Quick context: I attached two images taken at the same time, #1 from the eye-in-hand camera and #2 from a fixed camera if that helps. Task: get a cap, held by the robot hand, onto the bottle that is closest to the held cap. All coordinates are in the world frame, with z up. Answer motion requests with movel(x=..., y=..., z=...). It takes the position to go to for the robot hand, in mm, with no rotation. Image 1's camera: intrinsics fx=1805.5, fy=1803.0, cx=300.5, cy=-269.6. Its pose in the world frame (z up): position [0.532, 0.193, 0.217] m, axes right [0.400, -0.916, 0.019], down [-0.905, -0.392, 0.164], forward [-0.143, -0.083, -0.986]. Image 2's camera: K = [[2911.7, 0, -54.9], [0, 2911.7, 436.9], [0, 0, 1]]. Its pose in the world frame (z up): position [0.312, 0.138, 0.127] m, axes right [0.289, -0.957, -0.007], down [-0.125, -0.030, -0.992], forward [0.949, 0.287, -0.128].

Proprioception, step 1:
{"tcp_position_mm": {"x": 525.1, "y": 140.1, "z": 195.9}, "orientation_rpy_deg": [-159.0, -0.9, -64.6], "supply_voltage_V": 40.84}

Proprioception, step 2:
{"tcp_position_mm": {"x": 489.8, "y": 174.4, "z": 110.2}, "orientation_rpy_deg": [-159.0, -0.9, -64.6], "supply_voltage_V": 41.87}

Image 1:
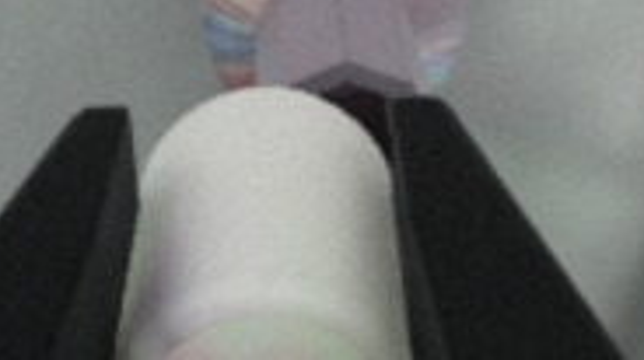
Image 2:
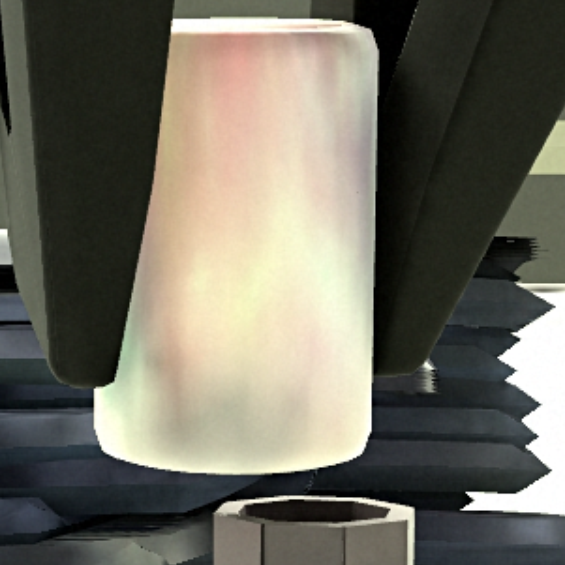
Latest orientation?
[-159.0, -0.9, -64.6]
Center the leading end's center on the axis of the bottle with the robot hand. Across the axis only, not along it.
movel(x=493.5, y=169.9, z=110.2)
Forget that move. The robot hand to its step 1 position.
movel(x=525.1, y=140.1, z=195.9)
